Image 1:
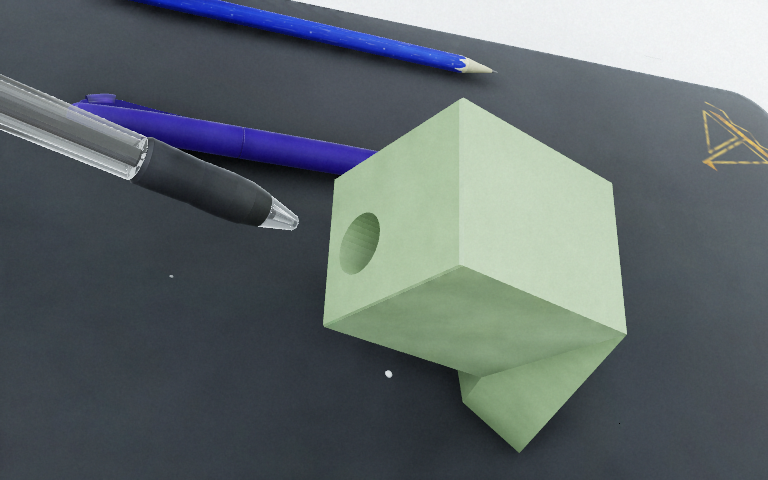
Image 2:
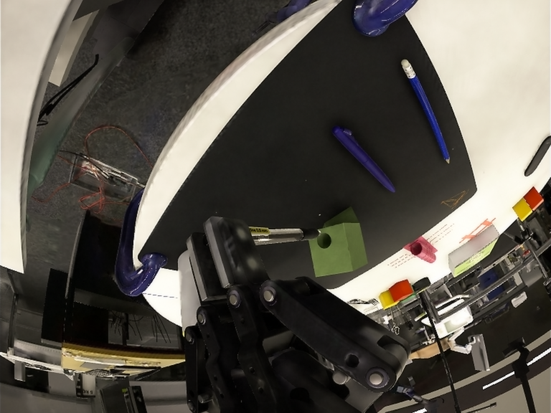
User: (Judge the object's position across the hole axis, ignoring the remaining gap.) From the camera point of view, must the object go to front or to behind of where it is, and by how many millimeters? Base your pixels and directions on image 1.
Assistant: To front, 8.1 mm
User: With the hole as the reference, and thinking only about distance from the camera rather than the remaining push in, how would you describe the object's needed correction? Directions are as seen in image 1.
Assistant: Closer to the camera
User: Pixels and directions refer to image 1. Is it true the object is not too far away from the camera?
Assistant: No
